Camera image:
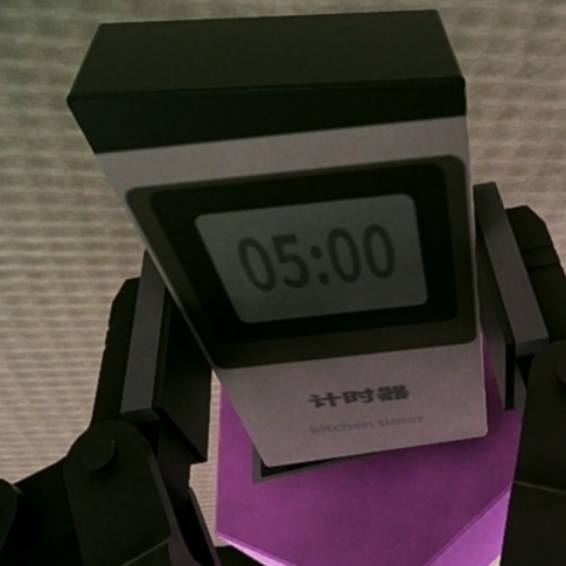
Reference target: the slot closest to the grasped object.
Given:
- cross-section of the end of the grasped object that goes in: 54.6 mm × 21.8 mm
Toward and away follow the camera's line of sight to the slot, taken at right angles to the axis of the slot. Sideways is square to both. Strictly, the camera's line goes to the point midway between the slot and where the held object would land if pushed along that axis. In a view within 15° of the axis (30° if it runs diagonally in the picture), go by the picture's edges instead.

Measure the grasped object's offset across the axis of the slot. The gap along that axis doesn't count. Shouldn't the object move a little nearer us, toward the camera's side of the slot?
No
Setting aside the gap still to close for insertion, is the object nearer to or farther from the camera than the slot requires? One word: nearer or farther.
nearer
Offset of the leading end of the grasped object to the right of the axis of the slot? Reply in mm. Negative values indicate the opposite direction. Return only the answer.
+1.5
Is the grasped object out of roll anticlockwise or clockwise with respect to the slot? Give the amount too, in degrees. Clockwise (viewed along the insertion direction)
0°
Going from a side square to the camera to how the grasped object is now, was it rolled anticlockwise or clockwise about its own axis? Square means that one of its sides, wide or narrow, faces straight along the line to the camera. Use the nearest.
clockwise
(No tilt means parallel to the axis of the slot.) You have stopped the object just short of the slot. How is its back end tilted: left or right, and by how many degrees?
Right, 12°
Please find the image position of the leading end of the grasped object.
(371, 413)
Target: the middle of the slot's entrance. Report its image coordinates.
(360, 407)
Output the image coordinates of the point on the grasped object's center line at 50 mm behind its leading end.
(343, 279)
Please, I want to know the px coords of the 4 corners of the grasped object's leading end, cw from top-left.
(267, 392), (469, 362), (488, 436), (265, 468)
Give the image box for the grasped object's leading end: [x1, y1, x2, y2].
[265, 362, 488, 468]
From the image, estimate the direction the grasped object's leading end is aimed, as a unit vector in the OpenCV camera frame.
[0.13, 0.70, 0.70]
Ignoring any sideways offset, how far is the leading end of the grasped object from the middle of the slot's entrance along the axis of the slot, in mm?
7.8 mm
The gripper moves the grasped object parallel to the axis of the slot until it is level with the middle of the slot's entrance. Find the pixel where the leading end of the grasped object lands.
(380, 426)
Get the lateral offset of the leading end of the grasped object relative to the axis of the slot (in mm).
8.2 mm
